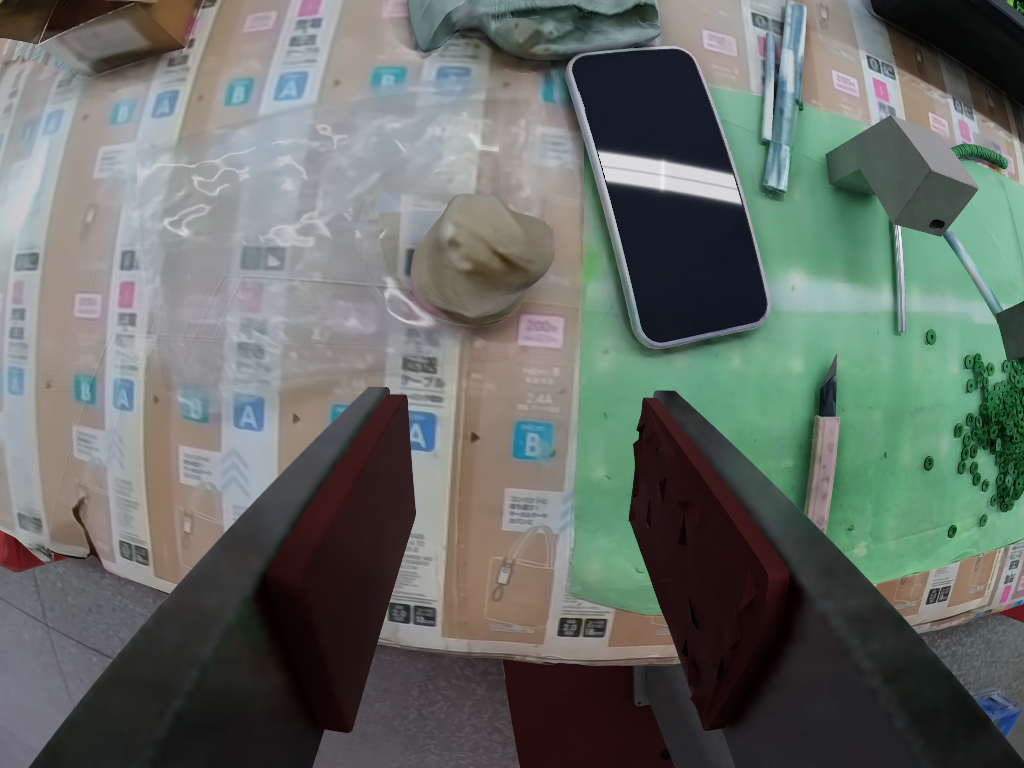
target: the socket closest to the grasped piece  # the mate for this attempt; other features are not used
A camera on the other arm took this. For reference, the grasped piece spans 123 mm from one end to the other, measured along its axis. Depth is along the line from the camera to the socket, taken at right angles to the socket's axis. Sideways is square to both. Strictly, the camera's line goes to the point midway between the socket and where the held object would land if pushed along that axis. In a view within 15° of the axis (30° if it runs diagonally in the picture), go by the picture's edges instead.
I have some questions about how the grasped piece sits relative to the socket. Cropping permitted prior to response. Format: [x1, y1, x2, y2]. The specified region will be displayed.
[900, 190, 1000, 290]
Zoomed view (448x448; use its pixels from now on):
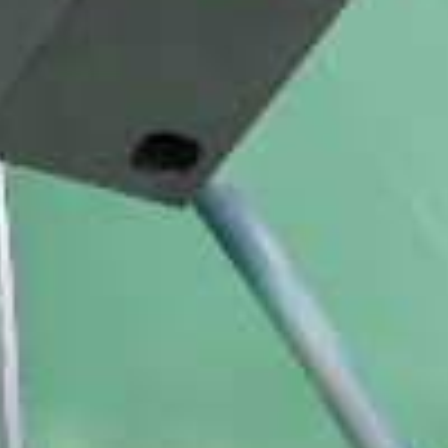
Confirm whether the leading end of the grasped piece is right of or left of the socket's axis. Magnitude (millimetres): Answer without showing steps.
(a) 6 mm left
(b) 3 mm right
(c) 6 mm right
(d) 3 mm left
b
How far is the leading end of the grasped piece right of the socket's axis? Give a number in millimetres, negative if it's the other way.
3
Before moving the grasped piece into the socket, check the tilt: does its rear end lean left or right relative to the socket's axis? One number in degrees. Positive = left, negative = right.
-5.7
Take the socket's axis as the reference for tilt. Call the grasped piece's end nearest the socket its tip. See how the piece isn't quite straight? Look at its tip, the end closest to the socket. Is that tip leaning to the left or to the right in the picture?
Left
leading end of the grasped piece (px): (213, 194)
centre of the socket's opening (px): (166, 155)
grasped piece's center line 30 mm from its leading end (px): (348, 396)
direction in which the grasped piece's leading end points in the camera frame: [-0.11, -0.86, 0.49]
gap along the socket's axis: 6 mm
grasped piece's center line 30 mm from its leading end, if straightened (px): (324, 400)
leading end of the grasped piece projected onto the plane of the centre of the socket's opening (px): (190, 155)
